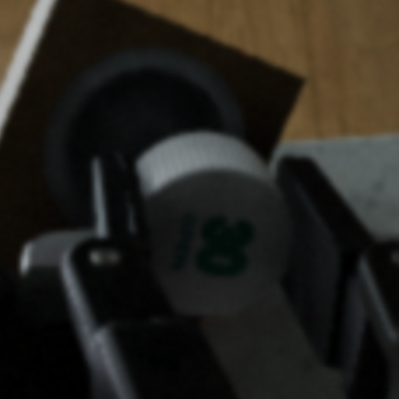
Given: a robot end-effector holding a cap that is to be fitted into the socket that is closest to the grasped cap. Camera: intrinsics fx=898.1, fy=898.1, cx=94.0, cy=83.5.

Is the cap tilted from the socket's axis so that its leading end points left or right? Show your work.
Leading end at [197, 204]
10 mm back along its center line: [206, 229]
If it were straight, that would be at [214, 220]
The difference has a component of 7.2 px left
At about 5.33 px/mm, that's 7.2 / 5.33 = 1.4 mm
Its rear end leans asin(1.4 / 10) = 8° that way, so its leading end points right
Final answer: Right
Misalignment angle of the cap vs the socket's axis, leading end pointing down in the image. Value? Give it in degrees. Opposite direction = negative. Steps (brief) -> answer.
Leading end at [197, 204]
10 mm back along its center line: [206, 229]
If it were straight, that would be at [214, 220]
The difference has a component of 9.6 px down in the image
At about 5.36 px/mm, that's 9.6 / 5.36 = 1.8 mm
Its rear end leans asin(1.8 / 10) = 10° that way, so its leading end points up in the image
Final answer: -10
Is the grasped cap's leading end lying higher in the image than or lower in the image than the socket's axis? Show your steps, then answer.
Leading end at [197, 204], socket at [146, 151]
Gap along the axis ≈ 4.6 mm
Pushed straight in, it lands at [190, 198]
Its miss has a component of 49.5 px down in the image
Scale that way ≈ 5.02 px/mm
Offset = 49.5 / 5.02 = 9.9 mm
Final answer: Lower
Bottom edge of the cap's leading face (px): [194, 274]
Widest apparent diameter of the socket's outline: 169 px
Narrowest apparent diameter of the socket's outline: 159 px
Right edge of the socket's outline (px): [227, 147]
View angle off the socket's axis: 19 degrees
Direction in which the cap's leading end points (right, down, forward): [-0.04, -0.32, 0.95]
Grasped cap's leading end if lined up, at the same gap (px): [152, 156]
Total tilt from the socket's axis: 13 degrees
